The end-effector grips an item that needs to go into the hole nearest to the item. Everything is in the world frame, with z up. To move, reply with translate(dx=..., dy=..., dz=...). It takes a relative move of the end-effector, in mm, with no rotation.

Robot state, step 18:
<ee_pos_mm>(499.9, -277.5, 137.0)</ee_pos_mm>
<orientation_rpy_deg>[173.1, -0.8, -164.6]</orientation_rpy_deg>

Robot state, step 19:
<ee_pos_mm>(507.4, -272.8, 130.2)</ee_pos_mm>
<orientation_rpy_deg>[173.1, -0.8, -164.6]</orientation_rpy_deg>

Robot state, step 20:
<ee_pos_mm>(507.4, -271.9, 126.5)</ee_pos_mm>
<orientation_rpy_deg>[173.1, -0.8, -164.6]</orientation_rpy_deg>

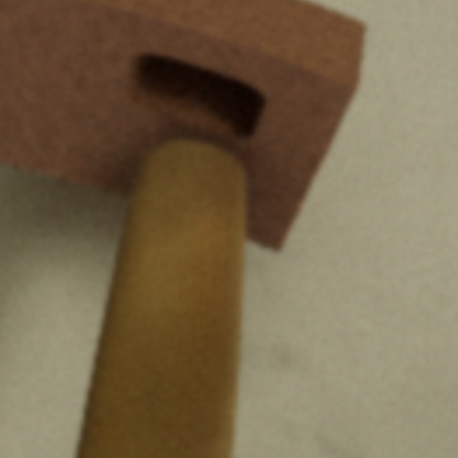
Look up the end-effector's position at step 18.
(499.9, -277.5, 137.0)
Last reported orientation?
[173.1, -0.8, -164.6]
